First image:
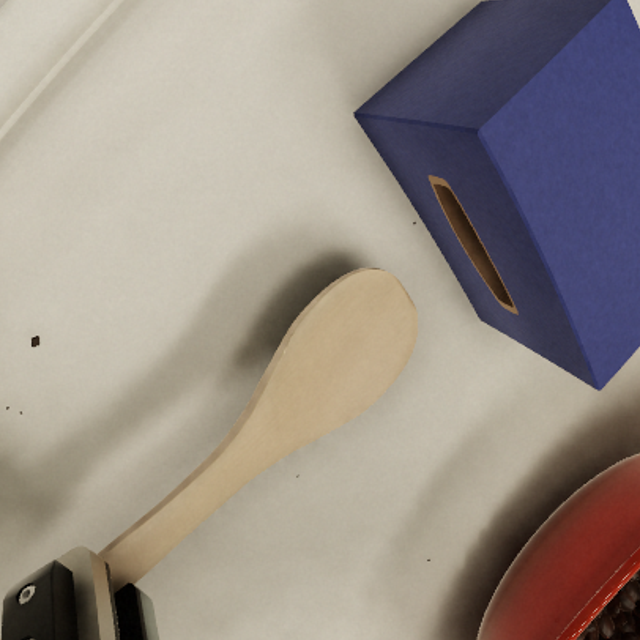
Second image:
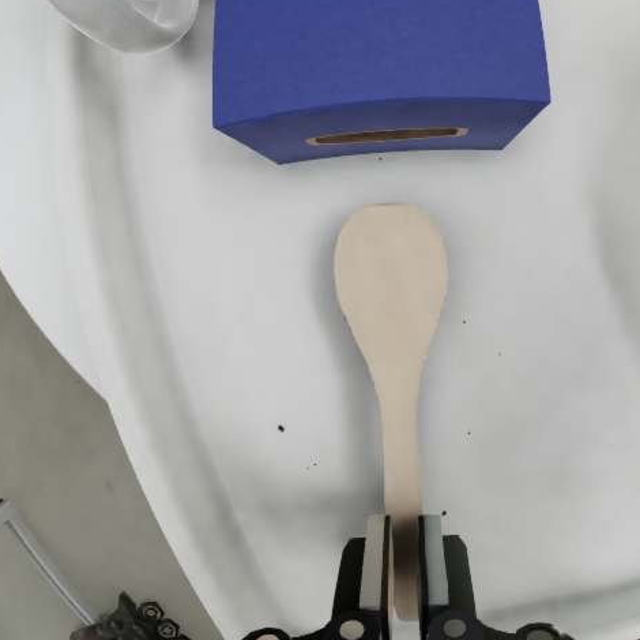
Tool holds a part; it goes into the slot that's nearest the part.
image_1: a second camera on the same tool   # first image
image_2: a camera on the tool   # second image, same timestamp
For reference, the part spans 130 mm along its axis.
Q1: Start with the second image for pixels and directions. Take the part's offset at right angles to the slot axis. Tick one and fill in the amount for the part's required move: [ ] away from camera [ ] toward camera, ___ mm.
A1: Toward camera, 4.6 mm
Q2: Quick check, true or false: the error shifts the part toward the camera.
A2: False
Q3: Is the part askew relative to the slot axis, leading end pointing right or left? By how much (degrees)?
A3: 0°
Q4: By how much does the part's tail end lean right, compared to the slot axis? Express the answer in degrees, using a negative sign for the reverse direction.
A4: 0
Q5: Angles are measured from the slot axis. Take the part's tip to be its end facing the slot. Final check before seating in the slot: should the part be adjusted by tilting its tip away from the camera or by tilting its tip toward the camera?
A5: It should be adjusted by tilting its tip 7° toward the camera.
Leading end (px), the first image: [404, 289]
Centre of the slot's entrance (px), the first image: [472, 246]
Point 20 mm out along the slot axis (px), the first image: [409, 306]
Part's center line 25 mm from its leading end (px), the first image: [328, 370]
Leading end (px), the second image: [387, 203]
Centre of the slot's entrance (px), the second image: [386, 135]
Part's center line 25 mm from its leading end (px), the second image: [392, 295]
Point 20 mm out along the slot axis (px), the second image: [391, 209]
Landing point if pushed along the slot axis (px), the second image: [384, 140]
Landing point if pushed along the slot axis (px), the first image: [459, 238]
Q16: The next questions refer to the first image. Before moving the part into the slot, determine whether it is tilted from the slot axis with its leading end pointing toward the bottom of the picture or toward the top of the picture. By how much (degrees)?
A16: Up, 4°
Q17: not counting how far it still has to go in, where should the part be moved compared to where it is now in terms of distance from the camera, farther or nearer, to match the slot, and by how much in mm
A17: nearer, 3.2 mm
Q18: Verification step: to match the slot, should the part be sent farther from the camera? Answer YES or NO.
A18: NO
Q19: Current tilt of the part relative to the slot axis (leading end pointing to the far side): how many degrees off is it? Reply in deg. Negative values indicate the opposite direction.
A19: 6
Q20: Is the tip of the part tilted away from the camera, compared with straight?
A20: Yes
